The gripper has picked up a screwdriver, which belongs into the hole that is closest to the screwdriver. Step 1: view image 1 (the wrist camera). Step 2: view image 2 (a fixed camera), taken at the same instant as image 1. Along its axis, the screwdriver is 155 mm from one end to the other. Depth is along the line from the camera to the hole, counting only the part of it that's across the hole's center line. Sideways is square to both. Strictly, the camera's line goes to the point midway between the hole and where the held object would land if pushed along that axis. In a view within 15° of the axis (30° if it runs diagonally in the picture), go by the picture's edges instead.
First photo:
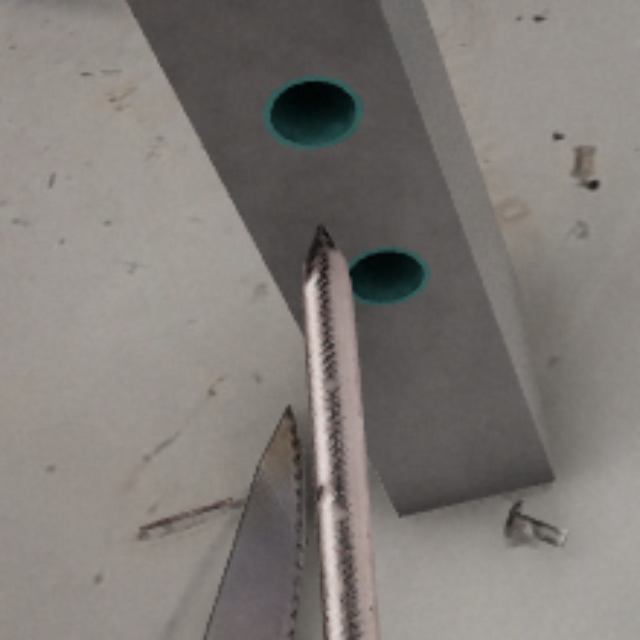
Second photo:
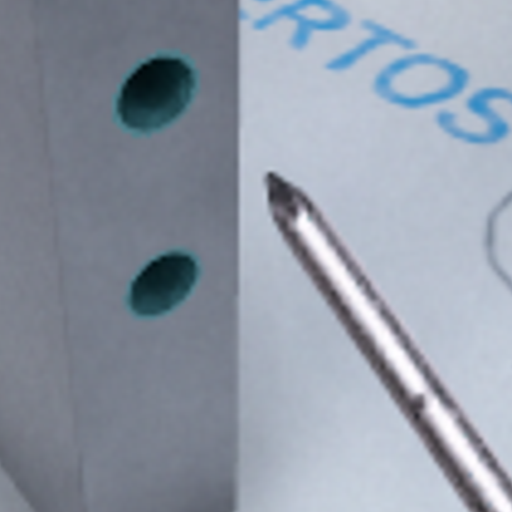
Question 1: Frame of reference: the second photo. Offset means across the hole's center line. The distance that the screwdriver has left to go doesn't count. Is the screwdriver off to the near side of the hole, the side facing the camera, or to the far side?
near
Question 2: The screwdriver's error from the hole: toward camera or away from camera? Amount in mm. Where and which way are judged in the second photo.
Toward camera, 1.3 mm.
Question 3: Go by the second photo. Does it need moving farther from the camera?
Yes.
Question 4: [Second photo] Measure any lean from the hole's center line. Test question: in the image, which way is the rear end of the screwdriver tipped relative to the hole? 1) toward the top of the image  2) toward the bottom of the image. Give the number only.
2
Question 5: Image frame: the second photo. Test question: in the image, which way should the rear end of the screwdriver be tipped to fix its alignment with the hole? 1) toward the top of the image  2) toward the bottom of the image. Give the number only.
1
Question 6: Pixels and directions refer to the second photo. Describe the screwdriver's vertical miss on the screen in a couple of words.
Too far up
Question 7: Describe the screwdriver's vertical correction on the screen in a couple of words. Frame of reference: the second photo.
Move it down
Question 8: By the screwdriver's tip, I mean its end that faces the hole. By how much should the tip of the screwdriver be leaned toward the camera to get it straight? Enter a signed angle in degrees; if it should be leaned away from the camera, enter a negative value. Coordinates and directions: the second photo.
-8°
